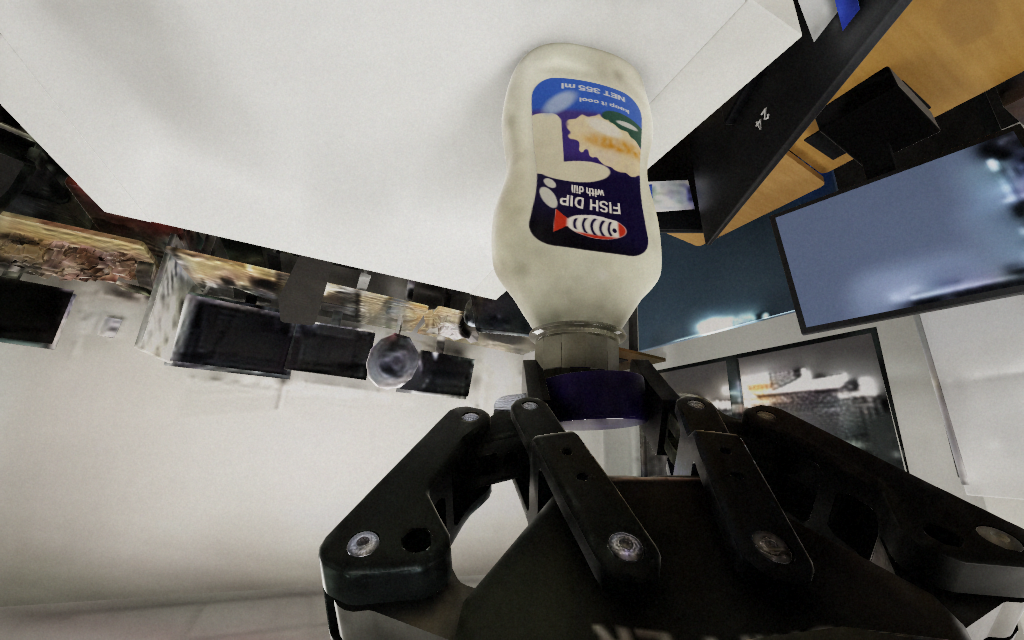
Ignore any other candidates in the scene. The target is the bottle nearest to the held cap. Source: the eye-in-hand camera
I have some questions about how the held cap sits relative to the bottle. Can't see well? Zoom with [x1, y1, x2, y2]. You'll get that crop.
[470, 290, 680, 500]
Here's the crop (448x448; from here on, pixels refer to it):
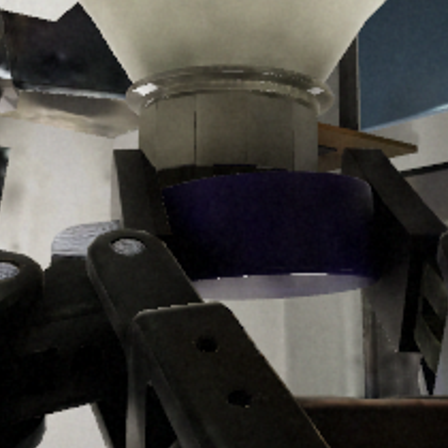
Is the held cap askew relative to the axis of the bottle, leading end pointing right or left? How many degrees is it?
Left, 5°
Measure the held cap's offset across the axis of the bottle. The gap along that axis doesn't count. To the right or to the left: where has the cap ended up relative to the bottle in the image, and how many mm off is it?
To the right, 5.4 mm
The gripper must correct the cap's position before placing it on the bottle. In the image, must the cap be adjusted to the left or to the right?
To the left
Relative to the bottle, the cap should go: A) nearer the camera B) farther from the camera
B
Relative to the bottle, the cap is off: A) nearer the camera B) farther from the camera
A
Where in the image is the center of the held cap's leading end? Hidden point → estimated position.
(255, 195)
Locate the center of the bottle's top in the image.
(227, 184)
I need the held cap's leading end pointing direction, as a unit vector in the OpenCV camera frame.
[-0.01, -0.93, 0.36]
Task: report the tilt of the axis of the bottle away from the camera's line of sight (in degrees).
79°
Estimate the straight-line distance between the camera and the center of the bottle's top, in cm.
16.8 cm
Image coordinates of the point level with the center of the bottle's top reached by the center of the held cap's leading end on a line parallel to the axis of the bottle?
(256, 178)
